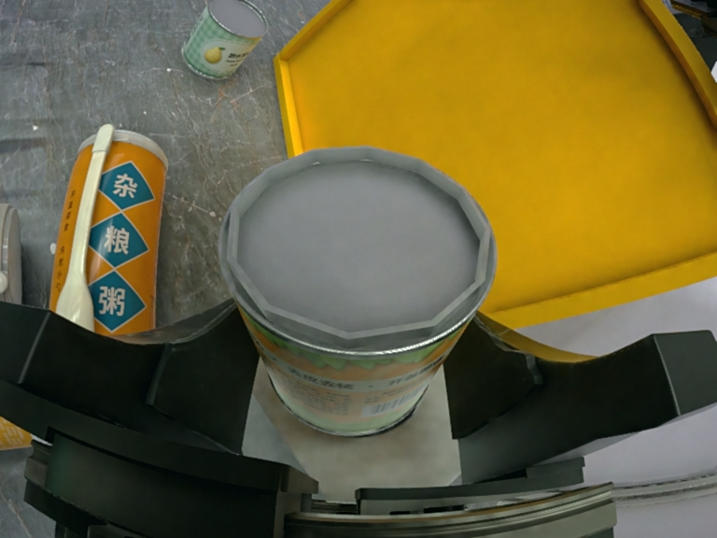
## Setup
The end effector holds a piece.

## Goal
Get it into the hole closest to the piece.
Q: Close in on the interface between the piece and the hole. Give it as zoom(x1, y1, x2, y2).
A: zoom(150, 130, 520, 500)
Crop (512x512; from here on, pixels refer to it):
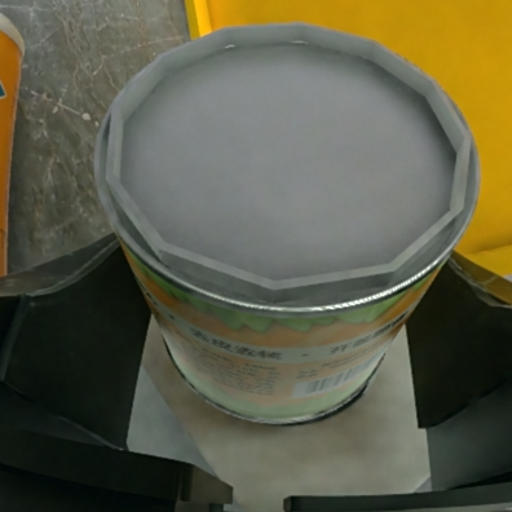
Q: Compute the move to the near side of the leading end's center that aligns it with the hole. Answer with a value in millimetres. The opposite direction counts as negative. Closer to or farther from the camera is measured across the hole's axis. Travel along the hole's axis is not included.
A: -5.0
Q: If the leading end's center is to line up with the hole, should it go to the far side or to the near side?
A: Far side
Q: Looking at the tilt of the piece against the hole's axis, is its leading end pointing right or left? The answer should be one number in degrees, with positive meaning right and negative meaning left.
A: 0
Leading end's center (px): [276, 309]
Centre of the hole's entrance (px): [287, 326]
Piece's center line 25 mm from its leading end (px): [279, 273]
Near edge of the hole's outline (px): [277, 425]
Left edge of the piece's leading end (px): [163, 295]
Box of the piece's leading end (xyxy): [161, 215, 389, 423]
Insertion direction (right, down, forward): [-0.05, 0.62, 0.78]
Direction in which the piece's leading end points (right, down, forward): [-0.05, 0.62, 0.78]
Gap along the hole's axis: 26.2 mm
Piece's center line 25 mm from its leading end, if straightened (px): [279, 273]
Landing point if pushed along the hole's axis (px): [274, 337]
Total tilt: 0 degrees
